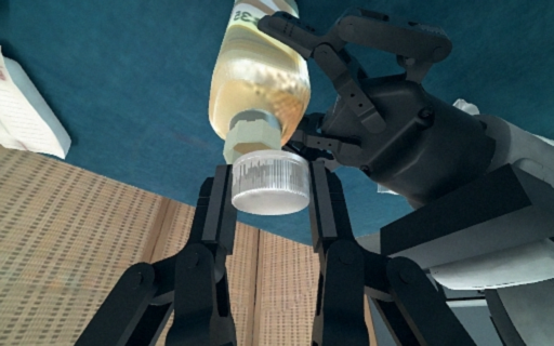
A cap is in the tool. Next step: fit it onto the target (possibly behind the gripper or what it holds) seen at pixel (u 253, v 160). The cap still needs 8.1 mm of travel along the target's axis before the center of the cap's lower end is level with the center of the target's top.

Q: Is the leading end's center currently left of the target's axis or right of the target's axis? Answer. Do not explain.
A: Right
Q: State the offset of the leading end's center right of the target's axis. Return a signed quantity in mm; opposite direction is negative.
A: 9
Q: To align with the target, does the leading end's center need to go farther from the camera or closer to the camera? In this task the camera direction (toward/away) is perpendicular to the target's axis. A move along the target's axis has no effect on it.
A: Farther
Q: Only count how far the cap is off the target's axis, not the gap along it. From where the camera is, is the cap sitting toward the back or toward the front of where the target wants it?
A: front
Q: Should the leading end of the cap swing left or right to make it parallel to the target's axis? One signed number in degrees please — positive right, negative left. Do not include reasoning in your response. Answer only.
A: 2
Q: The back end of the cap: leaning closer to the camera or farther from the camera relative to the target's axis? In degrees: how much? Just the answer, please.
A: Farther, 9°
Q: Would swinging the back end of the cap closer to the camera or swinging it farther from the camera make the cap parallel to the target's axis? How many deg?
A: Closer, 9°
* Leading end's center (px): (270, 169)
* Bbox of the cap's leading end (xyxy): [232, 149, 308, 184]
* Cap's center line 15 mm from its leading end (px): (270, 198)
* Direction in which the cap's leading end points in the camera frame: [-0.01, -0.89, 0.45]
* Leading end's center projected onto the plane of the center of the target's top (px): (271, 157)
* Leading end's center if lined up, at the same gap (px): (251, 172)
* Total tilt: 9°
